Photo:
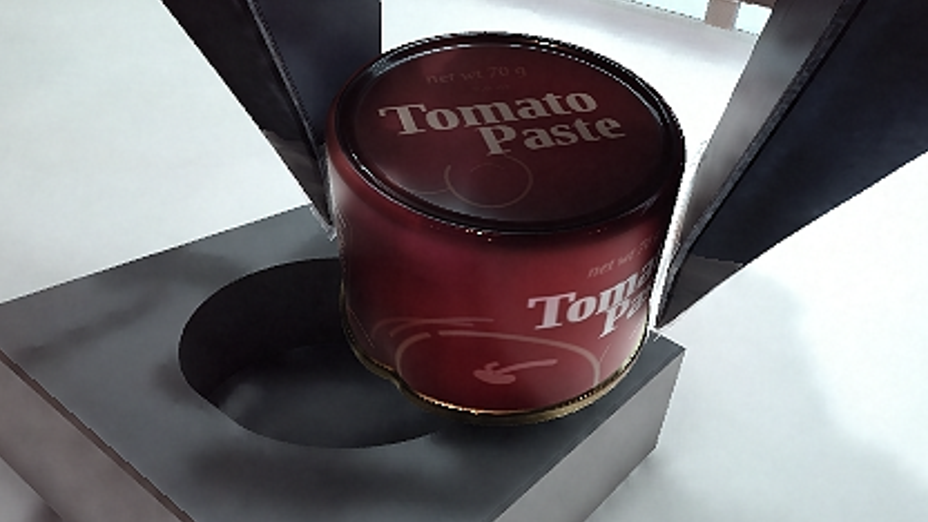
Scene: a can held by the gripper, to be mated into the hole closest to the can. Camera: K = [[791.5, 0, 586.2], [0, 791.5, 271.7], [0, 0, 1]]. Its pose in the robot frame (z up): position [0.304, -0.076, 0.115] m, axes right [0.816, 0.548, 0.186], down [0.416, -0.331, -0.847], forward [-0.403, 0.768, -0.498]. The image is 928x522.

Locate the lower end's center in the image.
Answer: (498, 299)
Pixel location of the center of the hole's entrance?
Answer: (352, 337)
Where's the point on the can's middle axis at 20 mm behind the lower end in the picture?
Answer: (504, 215)
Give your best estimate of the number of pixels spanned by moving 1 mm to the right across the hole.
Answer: 5.8
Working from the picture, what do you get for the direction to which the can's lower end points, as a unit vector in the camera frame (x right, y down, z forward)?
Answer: [-0.13, 0.70, 0.70]
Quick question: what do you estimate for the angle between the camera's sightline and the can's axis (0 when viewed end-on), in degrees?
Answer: 43
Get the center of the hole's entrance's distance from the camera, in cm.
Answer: 14.7 cm
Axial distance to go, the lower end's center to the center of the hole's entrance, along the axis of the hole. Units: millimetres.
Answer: 10 mm
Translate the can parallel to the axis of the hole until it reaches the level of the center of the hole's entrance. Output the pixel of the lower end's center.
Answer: (491, 343)
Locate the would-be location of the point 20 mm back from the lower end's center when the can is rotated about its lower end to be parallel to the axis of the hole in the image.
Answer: (514, 199)
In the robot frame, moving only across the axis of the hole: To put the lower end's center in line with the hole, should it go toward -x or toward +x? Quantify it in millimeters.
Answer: 18 mm -x
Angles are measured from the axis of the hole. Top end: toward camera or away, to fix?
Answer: away
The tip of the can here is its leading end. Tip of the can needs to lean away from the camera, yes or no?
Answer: No
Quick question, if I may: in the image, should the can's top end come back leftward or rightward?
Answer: It should come back 5° rightward.
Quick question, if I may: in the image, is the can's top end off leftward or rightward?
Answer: It is off 5° leftward.
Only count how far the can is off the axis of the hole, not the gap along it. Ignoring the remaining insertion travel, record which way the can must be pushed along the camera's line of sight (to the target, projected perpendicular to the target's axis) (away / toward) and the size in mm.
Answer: Toward, 2 mm
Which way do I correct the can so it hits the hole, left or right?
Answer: left
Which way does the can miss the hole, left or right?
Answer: right
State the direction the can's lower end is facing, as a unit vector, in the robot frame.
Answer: [-0.10, 0.24, -0.97]
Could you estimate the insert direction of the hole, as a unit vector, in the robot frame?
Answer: [0.00, 0.00, -1.00]
